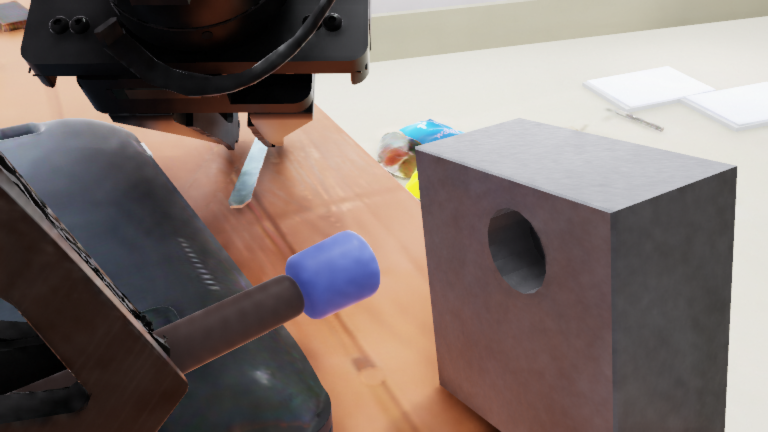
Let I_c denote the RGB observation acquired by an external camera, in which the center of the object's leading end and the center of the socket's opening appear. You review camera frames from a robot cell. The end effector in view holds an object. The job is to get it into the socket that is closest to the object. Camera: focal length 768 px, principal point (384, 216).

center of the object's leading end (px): (367, 258)
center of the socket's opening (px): (515, 251)
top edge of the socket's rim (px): (499, 208)
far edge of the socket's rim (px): (492, 258)
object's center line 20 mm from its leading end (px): (270, 304)
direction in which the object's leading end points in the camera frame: [0.84, -0.38, 0.39]
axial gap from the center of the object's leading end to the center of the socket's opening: 29 mm
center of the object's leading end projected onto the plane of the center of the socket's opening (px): (492, 215)
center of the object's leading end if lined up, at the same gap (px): (389, 298)
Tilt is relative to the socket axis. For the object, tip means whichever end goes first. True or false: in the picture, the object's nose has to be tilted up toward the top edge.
False
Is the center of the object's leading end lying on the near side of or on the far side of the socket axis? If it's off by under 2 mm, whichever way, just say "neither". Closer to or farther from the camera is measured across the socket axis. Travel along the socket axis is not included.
far side
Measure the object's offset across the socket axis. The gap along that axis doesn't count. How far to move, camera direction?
3 mm toward the camera.
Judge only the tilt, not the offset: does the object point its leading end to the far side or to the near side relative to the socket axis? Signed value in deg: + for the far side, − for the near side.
-4
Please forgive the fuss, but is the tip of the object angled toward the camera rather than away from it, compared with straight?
Yes
